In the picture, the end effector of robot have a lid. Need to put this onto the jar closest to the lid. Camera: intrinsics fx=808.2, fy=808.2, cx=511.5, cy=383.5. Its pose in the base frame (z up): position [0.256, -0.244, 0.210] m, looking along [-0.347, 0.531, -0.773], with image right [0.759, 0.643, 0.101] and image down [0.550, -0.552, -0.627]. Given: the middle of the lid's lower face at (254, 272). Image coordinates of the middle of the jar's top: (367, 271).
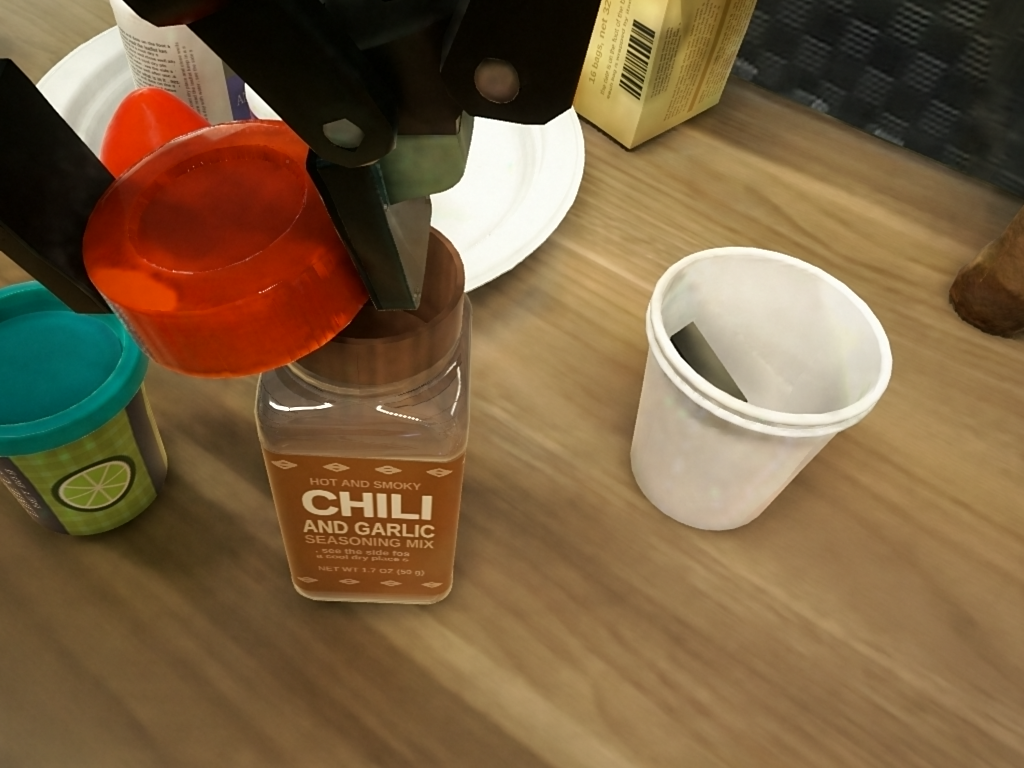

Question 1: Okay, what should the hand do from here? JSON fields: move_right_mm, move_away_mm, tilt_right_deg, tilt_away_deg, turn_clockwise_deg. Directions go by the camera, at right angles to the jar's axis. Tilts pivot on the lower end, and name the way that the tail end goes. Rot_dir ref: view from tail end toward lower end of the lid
{"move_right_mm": 19.5, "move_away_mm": 6.9, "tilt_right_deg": 13, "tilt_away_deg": 1, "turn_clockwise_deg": 0}

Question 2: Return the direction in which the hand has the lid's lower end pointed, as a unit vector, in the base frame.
[0.12, 0.19, -0.97]

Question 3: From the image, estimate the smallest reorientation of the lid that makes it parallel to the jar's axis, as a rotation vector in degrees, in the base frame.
[-11, 7, 0]

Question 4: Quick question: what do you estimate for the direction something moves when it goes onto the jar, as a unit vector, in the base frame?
[0.00, 0.00, -1.00]

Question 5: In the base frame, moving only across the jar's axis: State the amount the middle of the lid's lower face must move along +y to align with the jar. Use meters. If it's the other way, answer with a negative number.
+0.0198

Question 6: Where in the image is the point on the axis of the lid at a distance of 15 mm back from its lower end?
(218, 206)

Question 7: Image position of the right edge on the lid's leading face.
(382, 240)

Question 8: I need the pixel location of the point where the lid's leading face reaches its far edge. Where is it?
(249, 188)

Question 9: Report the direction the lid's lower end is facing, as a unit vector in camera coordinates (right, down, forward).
[0.12, 0.57, 0.81]

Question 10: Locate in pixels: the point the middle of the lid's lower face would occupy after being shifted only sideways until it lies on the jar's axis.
(365, 237)

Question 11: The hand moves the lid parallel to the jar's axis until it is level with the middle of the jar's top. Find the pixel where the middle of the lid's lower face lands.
(261, 307)

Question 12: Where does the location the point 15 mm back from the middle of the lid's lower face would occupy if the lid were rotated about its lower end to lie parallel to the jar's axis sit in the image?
(240, 201)
